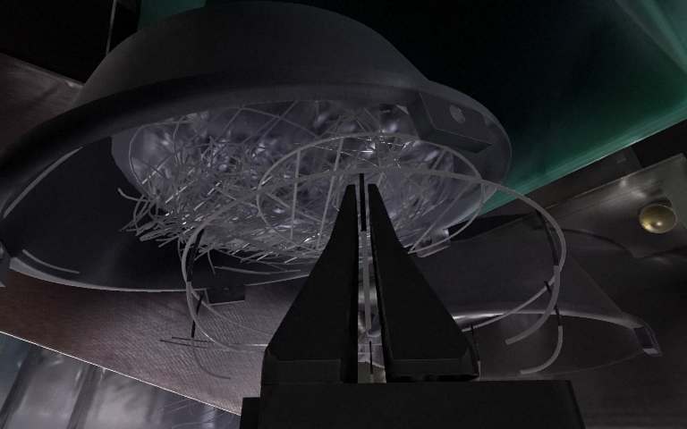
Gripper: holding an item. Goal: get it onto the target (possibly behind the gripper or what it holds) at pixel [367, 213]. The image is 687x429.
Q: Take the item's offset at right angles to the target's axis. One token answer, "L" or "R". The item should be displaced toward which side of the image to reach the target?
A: R

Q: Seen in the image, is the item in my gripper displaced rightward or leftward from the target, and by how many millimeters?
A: Leftward, 2.1 mm

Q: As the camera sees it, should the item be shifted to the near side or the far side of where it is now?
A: the far side

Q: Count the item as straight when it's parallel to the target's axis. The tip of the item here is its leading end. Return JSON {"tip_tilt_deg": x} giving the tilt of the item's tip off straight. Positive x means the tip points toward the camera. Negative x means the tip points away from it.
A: {"tip_tilt_deg": -6}

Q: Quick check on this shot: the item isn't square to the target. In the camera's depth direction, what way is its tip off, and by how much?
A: Away from the camera, 6°

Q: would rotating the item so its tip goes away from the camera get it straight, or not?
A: no
